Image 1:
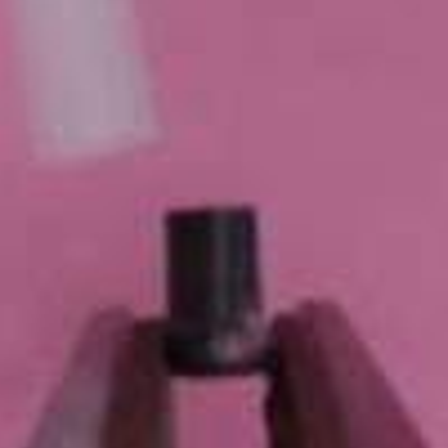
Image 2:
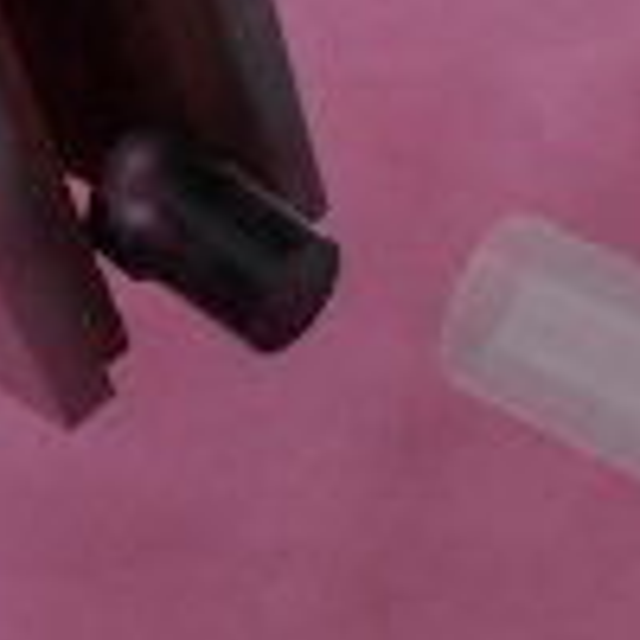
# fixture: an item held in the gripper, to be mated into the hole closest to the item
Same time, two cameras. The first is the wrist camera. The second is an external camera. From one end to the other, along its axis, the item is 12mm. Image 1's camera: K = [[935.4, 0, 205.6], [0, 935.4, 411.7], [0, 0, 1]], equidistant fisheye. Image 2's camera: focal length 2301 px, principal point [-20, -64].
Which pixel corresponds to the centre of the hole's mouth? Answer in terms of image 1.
[98, 147]
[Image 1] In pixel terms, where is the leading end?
[210, 210]
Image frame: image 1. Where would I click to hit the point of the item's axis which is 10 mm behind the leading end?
[216, 346]
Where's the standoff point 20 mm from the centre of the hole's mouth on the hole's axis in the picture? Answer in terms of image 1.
[151, 398]
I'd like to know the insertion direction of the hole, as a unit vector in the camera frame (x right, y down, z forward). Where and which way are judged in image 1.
[-0.20, -0.97, -0.16]
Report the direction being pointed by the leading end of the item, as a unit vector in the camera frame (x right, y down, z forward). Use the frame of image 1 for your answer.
[-0.05, -0.99, -0.15]
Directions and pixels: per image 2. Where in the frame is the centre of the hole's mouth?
[486, 295]
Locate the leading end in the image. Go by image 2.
[295, 297]
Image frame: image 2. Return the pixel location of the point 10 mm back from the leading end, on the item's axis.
[157, 199]
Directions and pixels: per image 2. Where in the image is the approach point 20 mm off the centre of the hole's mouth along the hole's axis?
[175, 147]
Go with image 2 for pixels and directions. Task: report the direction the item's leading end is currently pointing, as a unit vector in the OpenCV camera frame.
[0.67, 0.43, -0.61]
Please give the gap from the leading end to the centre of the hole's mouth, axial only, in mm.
6.8
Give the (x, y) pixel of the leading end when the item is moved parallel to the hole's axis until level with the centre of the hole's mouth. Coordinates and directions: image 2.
[410, 354]
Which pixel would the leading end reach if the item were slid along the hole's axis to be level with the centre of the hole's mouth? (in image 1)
[191, 121]
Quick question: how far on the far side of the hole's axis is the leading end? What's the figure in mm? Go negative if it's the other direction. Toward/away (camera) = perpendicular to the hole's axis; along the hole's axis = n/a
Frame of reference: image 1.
-3.5
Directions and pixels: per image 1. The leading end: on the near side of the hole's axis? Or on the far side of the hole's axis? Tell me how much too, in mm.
3.5 mm to the near side
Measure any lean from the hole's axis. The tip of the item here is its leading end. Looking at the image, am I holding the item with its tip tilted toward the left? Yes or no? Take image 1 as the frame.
No
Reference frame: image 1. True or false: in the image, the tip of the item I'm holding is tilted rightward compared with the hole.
True
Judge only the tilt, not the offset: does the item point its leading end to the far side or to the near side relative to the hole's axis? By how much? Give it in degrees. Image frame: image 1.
0°
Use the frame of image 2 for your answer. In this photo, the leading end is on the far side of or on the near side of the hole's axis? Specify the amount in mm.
6.7 mm to the near side
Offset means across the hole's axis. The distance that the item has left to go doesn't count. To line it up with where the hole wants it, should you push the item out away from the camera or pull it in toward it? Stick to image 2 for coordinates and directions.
Push out
